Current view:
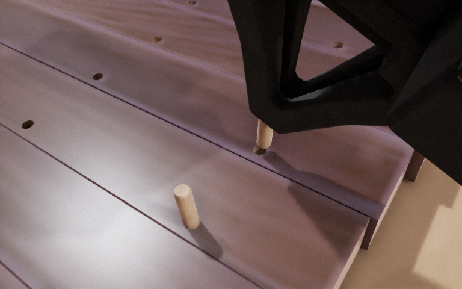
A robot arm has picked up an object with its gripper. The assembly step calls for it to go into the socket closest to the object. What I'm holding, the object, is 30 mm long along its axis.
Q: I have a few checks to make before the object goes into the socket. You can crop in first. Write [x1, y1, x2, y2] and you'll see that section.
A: [210, 100, 310, 200]
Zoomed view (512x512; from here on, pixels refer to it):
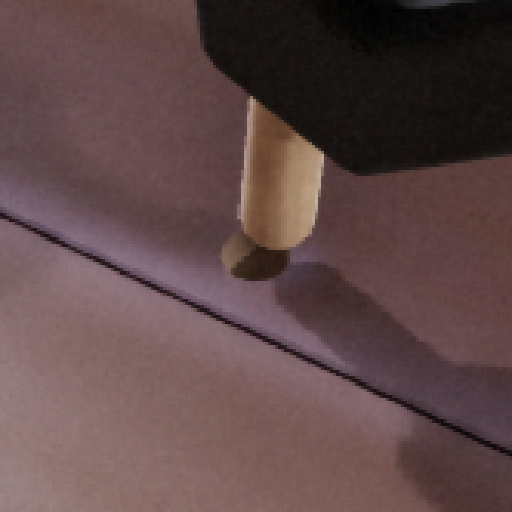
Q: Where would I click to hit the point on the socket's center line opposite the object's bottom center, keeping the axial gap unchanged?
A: (254, 218)
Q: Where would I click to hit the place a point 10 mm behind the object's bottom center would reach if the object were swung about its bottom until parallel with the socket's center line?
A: (273, 132)
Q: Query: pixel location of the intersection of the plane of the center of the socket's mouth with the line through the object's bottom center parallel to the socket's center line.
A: (277, 260)
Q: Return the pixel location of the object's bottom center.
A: (276, 224)
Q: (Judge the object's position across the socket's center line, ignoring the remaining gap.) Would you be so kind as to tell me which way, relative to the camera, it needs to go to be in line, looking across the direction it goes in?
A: Away from the camera
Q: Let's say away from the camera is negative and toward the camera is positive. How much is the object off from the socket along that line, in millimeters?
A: +1 mm
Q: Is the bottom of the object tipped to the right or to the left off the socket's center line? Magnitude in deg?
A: 4.8° left
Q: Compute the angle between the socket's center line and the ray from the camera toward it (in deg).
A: 41.1
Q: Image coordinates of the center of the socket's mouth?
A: (255, 254)
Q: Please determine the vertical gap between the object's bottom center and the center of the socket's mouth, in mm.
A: 4
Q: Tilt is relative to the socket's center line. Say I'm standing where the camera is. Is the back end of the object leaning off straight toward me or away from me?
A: Toward
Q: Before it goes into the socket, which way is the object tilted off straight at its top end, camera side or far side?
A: Camera side
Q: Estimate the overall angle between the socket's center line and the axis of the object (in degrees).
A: 6.6
